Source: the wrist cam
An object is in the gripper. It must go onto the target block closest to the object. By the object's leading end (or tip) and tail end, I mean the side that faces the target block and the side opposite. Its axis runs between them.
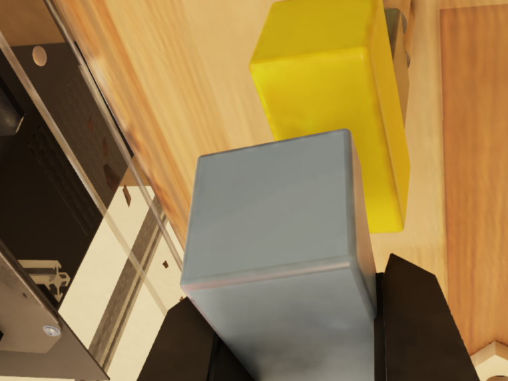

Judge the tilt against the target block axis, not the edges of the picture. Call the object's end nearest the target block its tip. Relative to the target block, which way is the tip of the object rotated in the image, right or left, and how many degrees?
Left, 9.5 degrees
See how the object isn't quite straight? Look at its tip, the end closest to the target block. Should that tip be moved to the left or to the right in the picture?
Right
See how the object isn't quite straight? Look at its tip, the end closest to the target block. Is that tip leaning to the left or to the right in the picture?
Left
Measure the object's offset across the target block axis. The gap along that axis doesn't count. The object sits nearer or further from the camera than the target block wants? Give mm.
Nearer, 7.6 mm.
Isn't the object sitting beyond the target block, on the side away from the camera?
No
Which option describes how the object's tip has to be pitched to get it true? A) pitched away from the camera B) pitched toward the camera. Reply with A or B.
A
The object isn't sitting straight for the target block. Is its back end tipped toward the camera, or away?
Away
